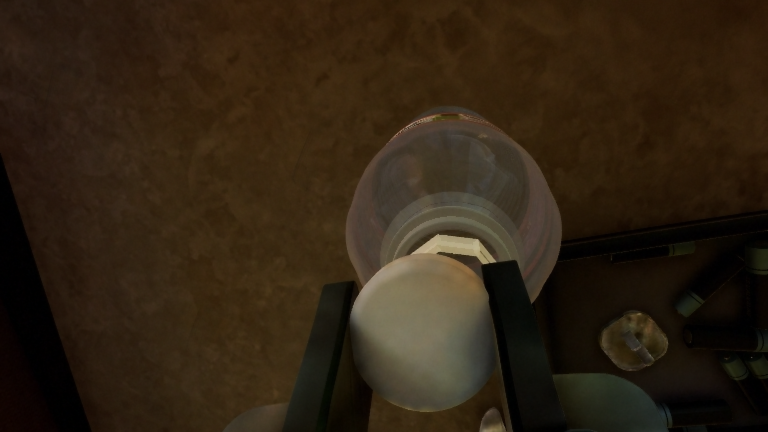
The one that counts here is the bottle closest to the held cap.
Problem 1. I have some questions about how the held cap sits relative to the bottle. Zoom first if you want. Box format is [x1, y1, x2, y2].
[290, 192, 530, 432]
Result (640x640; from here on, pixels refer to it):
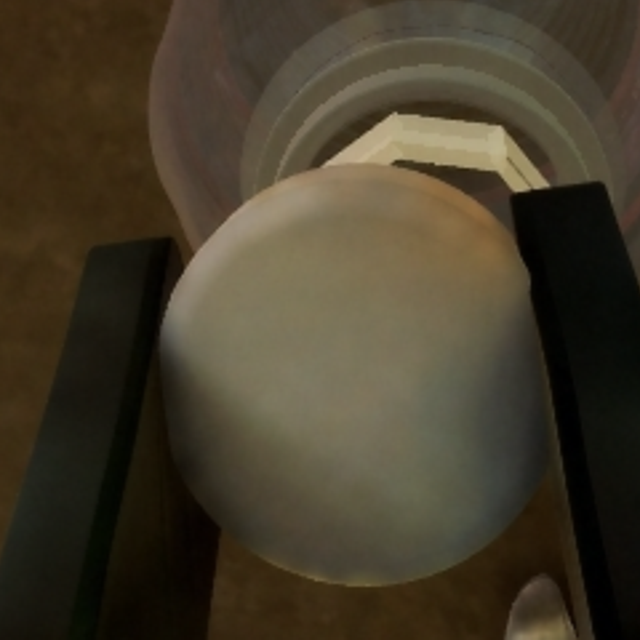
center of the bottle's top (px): (431, 275)
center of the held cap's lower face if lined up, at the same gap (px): (432, 317)
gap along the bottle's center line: 7.3 mm

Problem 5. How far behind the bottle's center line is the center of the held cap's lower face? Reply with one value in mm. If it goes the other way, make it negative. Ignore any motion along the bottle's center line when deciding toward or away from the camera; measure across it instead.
3.0

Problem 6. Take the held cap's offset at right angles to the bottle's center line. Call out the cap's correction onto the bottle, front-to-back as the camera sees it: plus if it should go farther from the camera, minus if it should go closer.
-3.0 mm

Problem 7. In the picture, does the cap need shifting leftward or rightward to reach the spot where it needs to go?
It needs shifting rightward.

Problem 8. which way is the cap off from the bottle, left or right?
left
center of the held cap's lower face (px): (362, 350)
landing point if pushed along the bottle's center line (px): (366, 306)
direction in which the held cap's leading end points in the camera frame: [0.14, -0.01, 0.99]

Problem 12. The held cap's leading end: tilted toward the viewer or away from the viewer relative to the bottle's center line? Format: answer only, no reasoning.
away

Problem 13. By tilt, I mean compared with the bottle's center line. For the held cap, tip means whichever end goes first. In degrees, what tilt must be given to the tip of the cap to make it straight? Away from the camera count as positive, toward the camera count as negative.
-15°
